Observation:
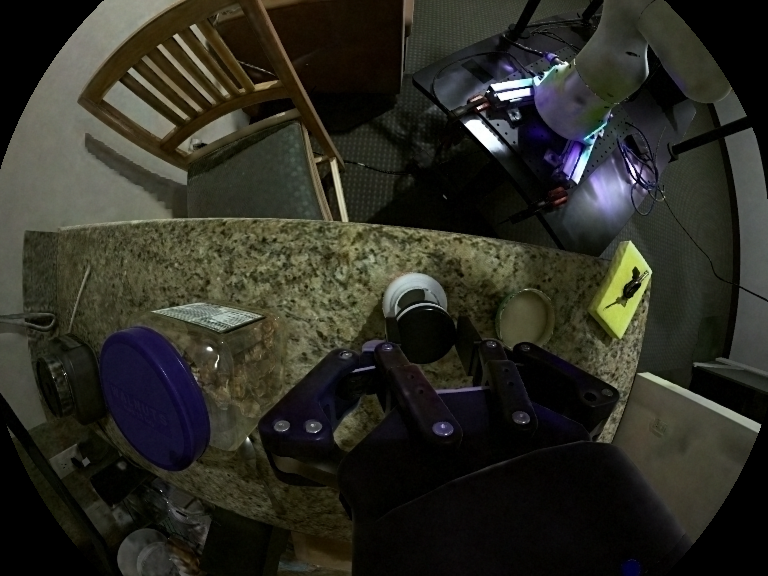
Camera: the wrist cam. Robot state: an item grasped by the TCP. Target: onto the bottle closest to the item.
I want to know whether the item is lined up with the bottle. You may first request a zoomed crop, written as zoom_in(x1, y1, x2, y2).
zoom_in(340, 250, 480, 390)
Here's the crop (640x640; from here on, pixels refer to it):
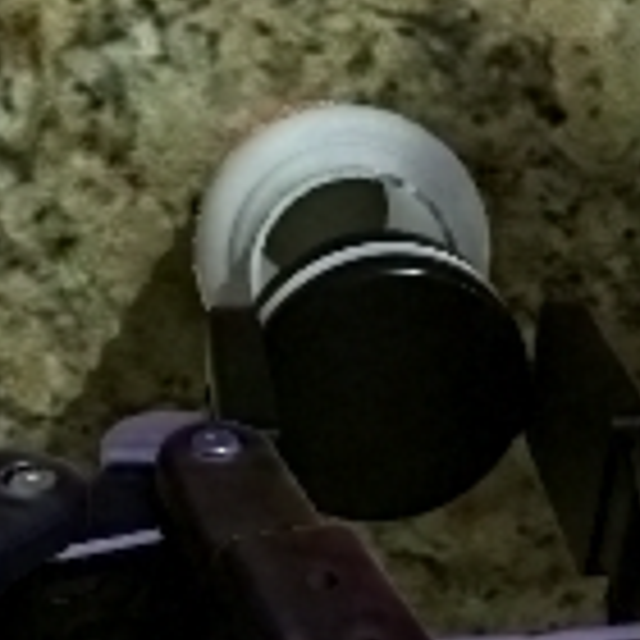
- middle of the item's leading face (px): (372, 359)
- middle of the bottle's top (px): (355, 274)
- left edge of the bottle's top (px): (249, 274)
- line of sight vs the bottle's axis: 9.6°
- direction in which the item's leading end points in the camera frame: [-0.06, -0.29, 0.96]

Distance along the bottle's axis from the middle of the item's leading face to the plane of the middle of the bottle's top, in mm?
Unclear from nearly end-on: about 0 to 19 mm. A look from the side would settle it.
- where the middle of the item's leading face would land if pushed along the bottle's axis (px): (367, 347)

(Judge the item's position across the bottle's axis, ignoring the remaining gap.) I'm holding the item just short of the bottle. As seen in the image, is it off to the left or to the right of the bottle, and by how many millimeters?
To the right, 2 mm

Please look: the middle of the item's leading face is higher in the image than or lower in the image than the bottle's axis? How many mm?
11 mm lower

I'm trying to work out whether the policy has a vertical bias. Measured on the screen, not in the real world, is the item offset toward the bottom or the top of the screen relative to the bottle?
Bottom

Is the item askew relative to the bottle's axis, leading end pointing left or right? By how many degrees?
5.3° left

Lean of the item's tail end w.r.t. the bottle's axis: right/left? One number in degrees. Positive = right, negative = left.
5.3

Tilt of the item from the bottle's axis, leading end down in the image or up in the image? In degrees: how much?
13.2° up

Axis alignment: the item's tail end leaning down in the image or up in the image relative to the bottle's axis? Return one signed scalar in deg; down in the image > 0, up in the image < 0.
13.2
